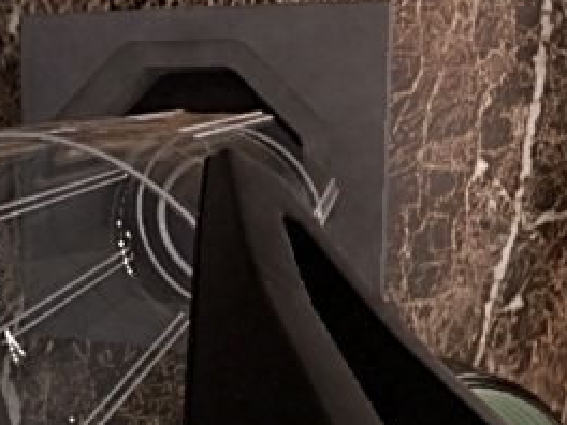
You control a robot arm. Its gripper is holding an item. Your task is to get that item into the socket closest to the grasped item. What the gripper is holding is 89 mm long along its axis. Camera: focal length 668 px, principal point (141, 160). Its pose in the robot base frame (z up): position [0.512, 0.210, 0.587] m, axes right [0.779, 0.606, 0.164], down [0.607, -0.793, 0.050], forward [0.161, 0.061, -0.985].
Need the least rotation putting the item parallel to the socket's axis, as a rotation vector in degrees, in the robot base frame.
[-11, 3, -3]
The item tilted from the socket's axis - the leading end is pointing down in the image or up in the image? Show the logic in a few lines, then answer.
Leading end at (225, 220)
50 mm back along its center line: (146, 286)
If it were straight, that would be at (180, 259)
The difference has a component of 31.6 px down in the image
At about 4.53 px/mm, that's 31.6 / 4.53 = 7.0 mm
Its rear end leans asin(7.0 / 50) = 8° that way, so its leading end points up in the image
So: Up
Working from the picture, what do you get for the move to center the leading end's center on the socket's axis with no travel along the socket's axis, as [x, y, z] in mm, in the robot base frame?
[-16.1, -2.1, -7.0]
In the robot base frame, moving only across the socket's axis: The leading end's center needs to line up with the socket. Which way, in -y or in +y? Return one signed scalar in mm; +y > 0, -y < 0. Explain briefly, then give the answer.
Move right ≈ -15.7 mm, along [0.71, 0.54, 0.46]
Move down in the image ≈ -8.1 mm, along [0.62, -0.79, -0.03]
y: -15.7 × 0.54 + -8.1 × -0.79 = -2.1 mm
So: -2.1
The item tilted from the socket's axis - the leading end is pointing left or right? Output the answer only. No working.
Right
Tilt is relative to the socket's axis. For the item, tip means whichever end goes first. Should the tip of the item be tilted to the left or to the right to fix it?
The tip should be tilted to the left.
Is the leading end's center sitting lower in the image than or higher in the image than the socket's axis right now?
Lower
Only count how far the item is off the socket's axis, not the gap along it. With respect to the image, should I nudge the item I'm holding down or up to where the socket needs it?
up
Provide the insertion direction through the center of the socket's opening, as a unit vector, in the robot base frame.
[0.34, 0.31, -0.89]
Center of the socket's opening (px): (179, 186)
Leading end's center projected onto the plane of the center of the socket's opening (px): (230, 216)
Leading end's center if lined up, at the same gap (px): (172, 190)
